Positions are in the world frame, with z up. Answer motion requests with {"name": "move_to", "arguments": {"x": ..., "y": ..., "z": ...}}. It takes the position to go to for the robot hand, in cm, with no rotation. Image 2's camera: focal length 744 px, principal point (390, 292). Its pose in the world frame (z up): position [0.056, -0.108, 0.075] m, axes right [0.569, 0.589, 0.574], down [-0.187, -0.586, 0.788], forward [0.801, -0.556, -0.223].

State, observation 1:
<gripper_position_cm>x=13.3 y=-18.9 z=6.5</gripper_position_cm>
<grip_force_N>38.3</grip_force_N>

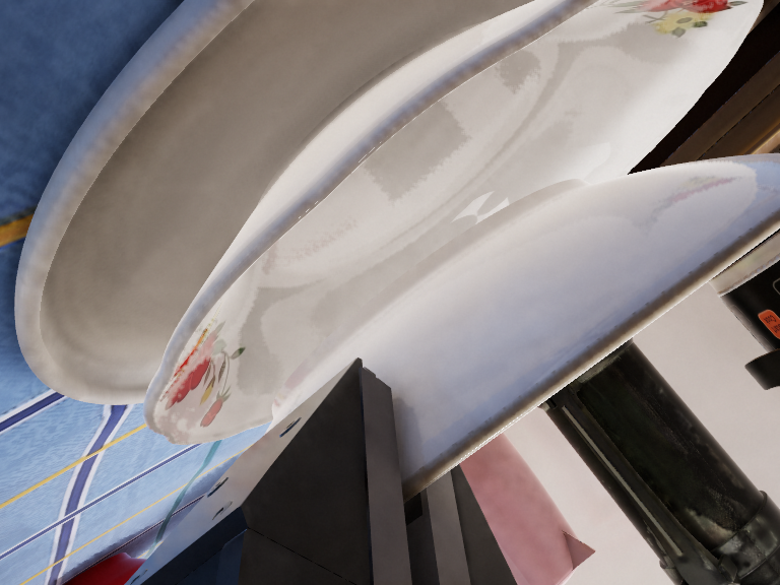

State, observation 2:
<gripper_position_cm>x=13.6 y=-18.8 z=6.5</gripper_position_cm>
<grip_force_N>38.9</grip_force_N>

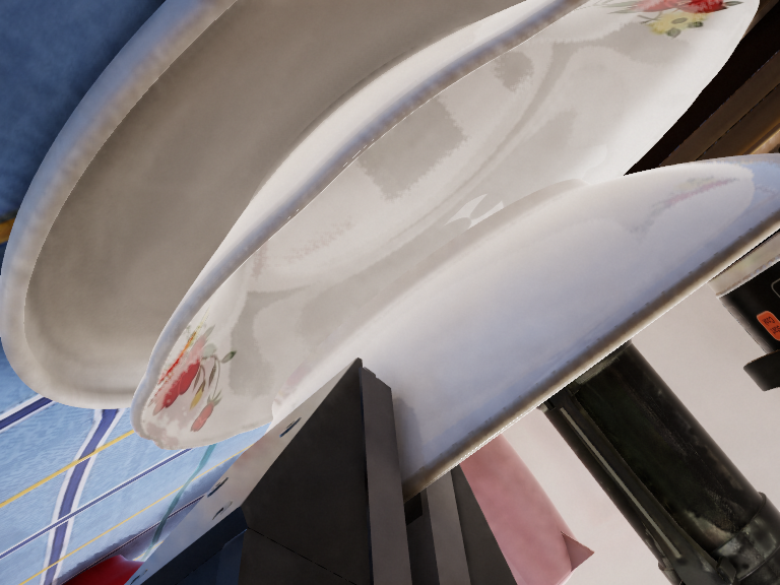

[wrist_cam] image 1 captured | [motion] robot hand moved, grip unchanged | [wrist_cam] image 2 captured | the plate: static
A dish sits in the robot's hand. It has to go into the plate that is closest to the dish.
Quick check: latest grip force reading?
38.9 N

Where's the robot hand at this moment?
x=13.6 y=-18.8 z=6.5

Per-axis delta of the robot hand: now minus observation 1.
x=0.3 y=0.1 z=0.0

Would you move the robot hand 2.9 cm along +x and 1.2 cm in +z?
{"name": "move_to", "arguments": {"x": 16.5, "y": -18.8, "z": 7.7}}
